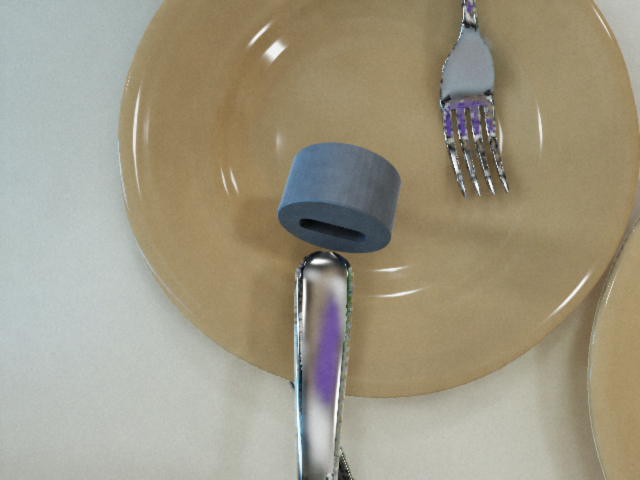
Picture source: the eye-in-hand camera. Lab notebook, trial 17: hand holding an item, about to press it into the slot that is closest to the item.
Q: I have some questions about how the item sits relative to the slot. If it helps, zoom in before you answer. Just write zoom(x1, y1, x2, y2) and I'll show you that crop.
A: zoom(140, 180, 440, 480)
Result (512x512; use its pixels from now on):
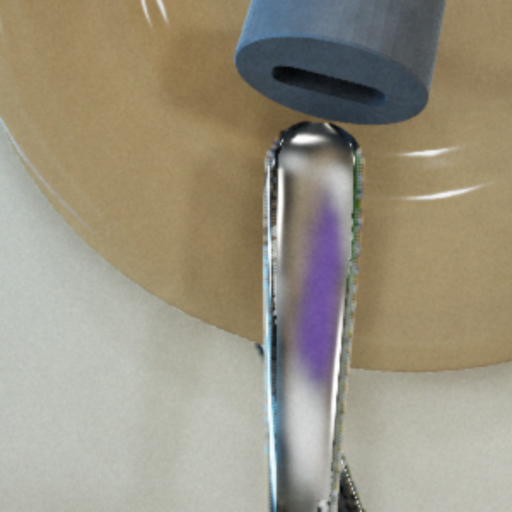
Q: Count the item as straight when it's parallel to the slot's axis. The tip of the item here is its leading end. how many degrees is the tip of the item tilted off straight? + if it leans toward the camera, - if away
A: +3°
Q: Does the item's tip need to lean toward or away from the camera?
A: It needs to lean away from the camera.
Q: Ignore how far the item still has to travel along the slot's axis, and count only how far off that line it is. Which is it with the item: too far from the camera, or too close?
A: Too far from the camera, 6.0 mm.
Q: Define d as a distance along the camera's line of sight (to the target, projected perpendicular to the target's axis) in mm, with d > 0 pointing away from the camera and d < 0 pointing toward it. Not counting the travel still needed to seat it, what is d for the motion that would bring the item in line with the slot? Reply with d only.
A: -6.0
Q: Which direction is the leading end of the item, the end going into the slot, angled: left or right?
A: left
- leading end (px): [316, 124]
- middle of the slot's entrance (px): [328, 85]
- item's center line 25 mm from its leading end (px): [311, 255]
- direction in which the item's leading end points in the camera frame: [0.04, -0.95, 0.31]
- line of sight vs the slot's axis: 67°
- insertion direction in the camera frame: [0.23, -0.90, 0.36]
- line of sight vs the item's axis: 74°
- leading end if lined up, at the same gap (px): [321, 114]
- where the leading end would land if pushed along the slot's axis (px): [323, 96]
